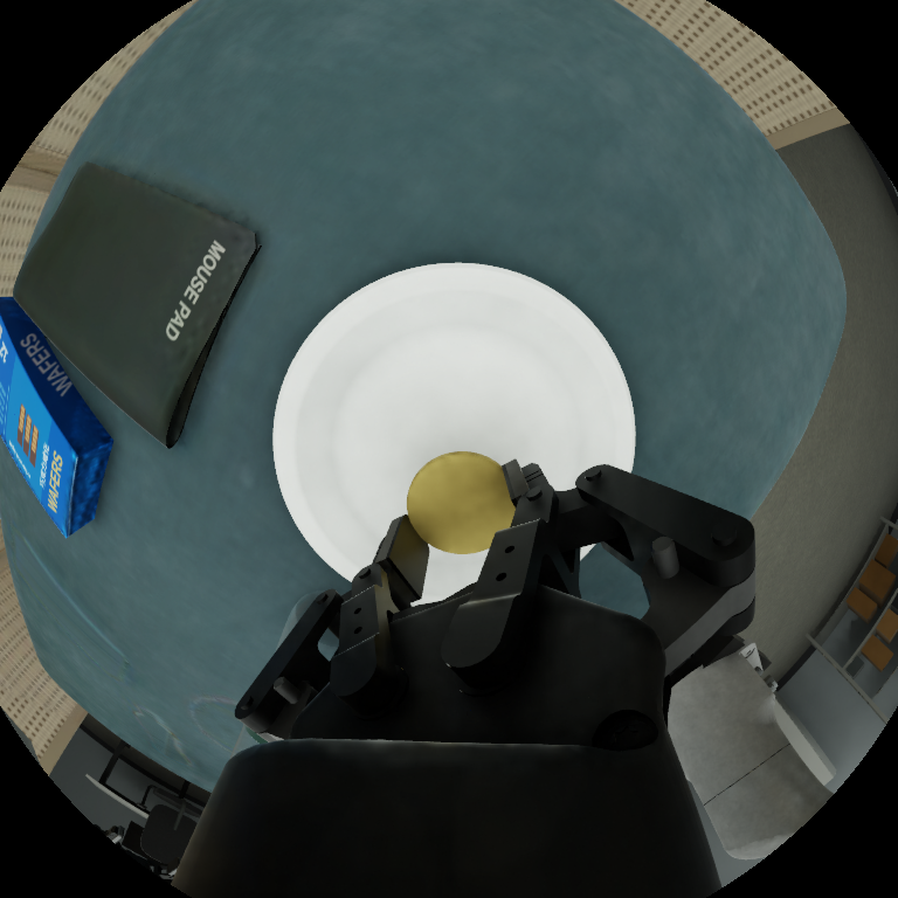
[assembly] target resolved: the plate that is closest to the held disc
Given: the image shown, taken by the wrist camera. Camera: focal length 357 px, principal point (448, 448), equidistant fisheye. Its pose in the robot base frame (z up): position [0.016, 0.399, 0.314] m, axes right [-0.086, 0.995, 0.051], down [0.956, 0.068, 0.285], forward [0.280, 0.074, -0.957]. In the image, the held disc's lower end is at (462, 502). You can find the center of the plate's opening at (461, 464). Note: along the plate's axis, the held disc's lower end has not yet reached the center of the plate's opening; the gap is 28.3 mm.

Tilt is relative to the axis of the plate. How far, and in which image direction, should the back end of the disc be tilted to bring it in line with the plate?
6° to the right
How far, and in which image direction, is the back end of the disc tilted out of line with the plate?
6° to the left
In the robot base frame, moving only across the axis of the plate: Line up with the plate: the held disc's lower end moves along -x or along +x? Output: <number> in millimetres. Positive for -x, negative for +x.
+8.4
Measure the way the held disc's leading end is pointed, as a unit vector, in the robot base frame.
[-0.02, 0.10, -1.00]
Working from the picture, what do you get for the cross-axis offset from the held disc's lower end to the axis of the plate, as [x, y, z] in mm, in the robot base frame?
[-8.4, 1.2, 0.0]
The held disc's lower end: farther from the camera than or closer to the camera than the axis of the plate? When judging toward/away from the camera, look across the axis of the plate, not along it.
Farther
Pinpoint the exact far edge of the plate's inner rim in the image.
(490, 594)
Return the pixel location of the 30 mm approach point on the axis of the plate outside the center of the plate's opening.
(467, 487)
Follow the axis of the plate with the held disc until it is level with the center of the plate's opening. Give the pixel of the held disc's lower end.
(457, 479)
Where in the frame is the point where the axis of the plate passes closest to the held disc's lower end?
(467, 485)
